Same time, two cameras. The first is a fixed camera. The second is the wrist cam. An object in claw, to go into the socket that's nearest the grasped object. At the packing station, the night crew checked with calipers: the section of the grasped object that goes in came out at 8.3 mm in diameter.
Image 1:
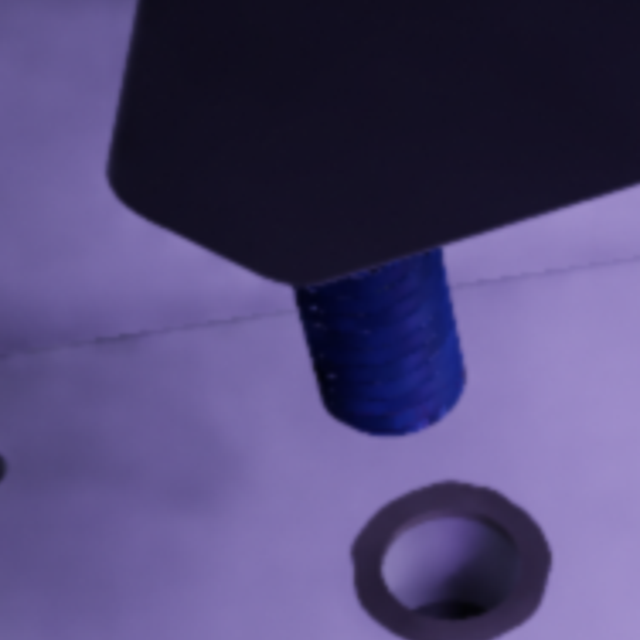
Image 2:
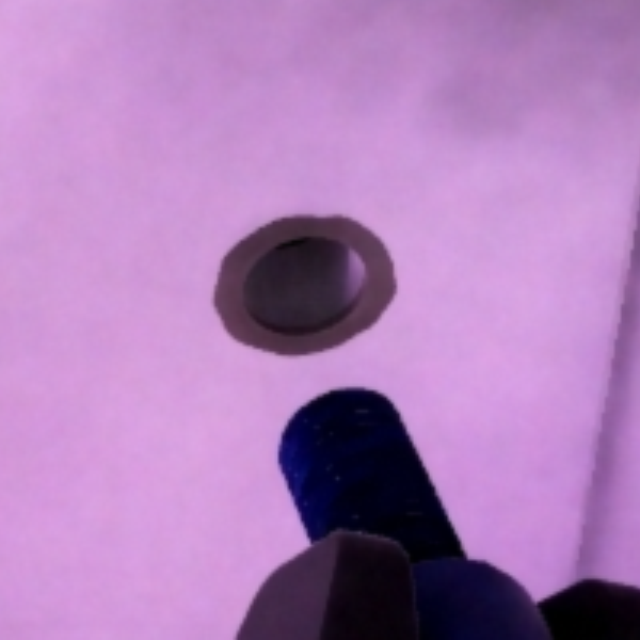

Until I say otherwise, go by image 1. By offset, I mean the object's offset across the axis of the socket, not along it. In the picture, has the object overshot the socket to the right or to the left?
It has overshot to the left.
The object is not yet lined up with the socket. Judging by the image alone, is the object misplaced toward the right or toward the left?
Toward the left
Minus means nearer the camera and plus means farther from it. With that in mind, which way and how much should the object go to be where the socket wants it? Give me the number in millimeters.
+2.2 mm
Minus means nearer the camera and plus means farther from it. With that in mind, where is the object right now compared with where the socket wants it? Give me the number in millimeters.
-2.2 mm
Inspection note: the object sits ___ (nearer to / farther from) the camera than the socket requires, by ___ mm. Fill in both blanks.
Nearer to, 2.2 mm
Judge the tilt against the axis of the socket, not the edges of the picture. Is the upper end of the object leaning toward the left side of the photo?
Yes
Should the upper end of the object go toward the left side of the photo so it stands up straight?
No
